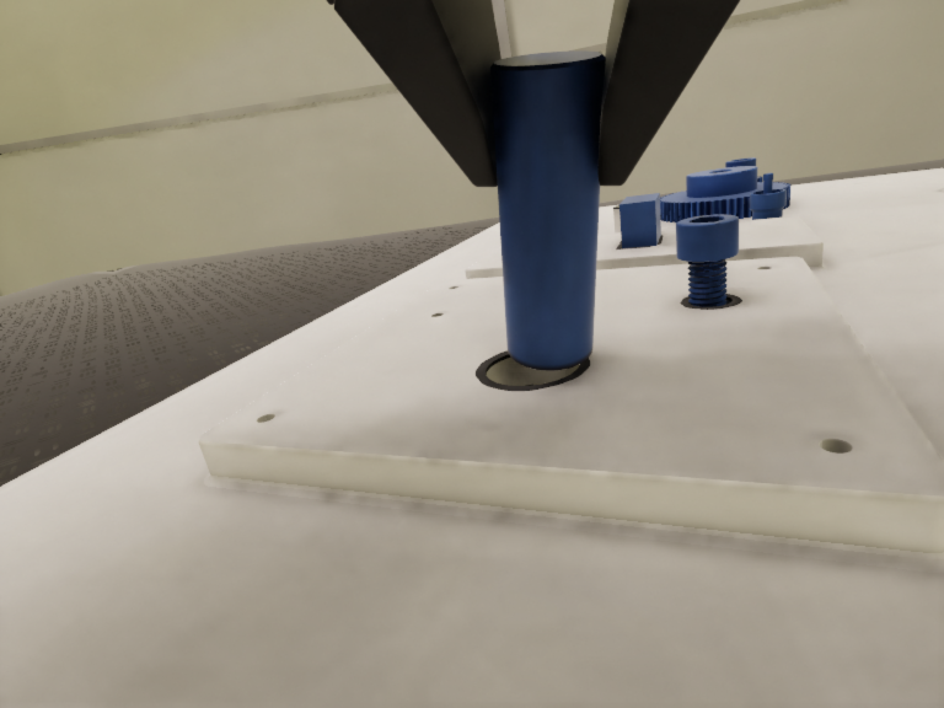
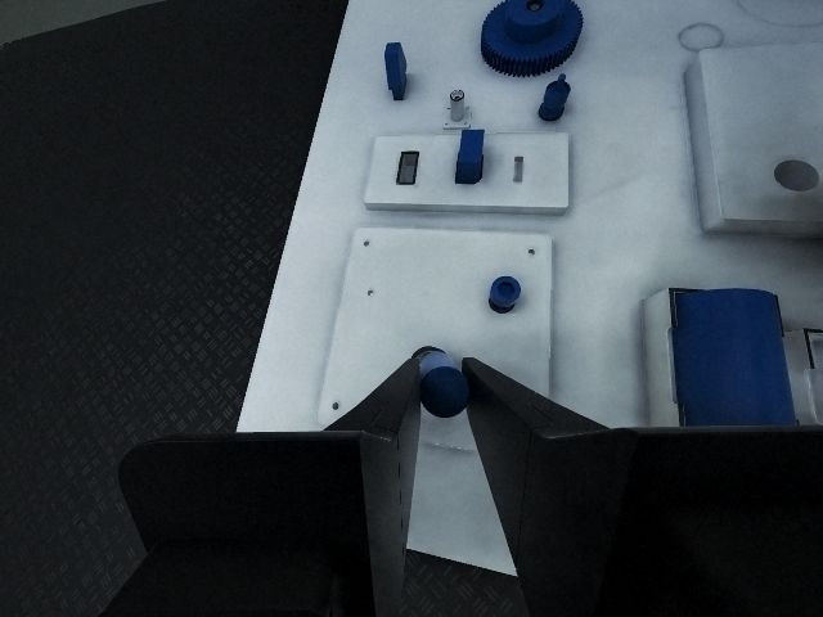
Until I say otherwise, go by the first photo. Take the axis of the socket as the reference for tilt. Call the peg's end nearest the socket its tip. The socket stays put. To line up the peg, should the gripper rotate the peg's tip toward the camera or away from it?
Rotate the tip 13° toward the camera.
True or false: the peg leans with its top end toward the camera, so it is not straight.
True
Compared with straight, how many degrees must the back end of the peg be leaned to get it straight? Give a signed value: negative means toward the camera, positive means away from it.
+13°
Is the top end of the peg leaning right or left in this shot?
Right.
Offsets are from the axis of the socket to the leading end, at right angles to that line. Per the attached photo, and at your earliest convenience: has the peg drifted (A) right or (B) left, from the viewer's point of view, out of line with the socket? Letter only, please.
A
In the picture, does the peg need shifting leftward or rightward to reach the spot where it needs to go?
It needs shifting leftward.
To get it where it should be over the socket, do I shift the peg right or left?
left
